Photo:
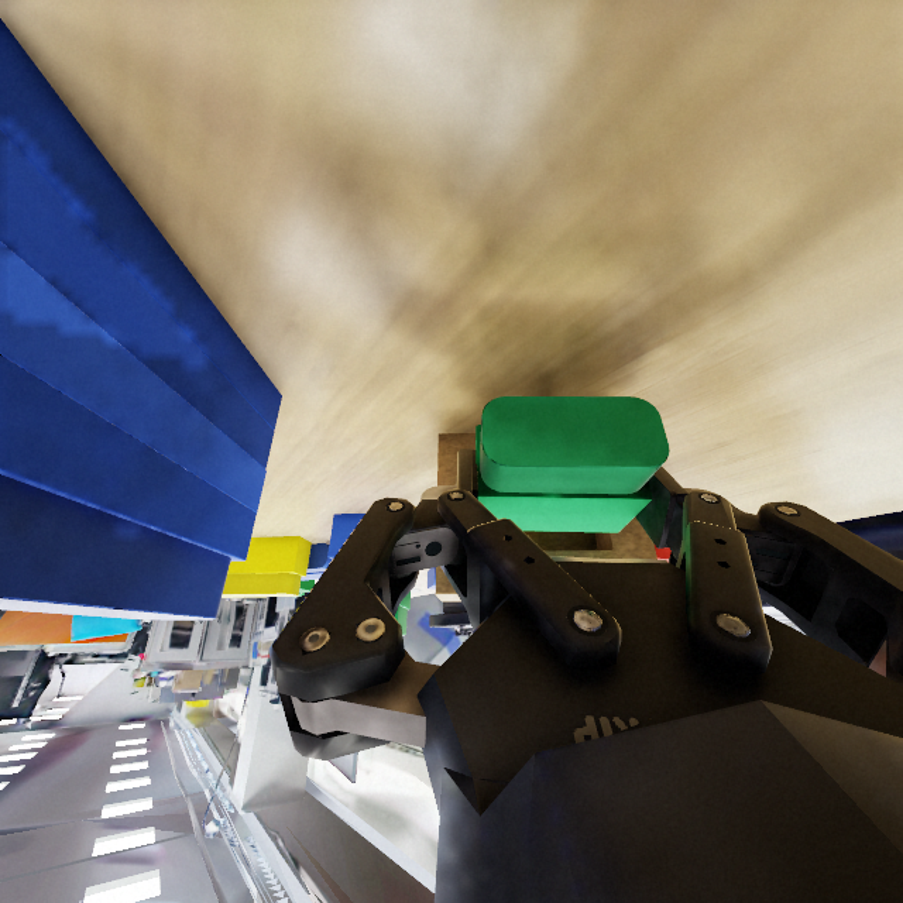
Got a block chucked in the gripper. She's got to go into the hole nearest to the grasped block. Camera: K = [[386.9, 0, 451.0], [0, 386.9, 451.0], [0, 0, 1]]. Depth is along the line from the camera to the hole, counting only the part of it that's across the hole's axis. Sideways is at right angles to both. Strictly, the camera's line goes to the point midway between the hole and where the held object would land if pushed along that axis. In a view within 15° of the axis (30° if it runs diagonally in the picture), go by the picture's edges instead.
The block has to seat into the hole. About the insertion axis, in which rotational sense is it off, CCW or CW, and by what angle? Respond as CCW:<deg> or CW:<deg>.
CW:1.8

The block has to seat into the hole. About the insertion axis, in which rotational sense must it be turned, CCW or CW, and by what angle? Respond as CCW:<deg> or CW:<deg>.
CCW:1.8

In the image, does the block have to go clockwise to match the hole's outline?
No.

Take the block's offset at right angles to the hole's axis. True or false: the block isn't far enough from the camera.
False

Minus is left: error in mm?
-2 mm

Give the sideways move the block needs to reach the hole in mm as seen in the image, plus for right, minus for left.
+2 mm

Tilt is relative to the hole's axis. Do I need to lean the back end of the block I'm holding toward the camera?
Yes.

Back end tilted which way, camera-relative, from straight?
Away from the camera.

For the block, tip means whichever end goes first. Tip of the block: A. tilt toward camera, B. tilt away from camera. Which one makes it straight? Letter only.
B
